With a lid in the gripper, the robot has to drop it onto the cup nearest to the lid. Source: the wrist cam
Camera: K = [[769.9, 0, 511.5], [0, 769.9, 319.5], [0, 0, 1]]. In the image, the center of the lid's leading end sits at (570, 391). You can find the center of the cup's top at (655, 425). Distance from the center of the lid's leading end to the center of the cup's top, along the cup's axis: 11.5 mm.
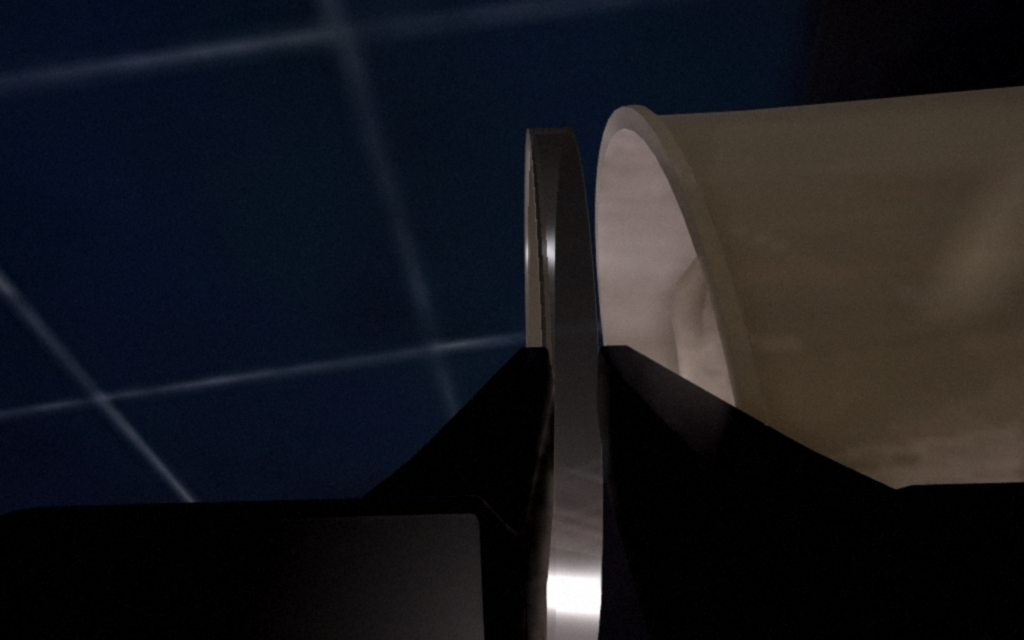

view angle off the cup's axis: 80°
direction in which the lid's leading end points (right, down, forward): [1.00, -0.03, 0.00]

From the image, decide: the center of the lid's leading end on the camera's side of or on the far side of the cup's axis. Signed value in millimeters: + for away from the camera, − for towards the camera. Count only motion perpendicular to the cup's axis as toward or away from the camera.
32.6

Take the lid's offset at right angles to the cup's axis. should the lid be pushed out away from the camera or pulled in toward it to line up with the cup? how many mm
pulled in toward the camera, 32.6 mm

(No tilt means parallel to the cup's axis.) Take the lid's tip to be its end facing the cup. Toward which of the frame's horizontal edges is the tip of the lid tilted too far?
Toward the bottom edge

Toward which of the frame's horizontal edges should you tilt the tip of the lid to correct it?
Toward the top edge
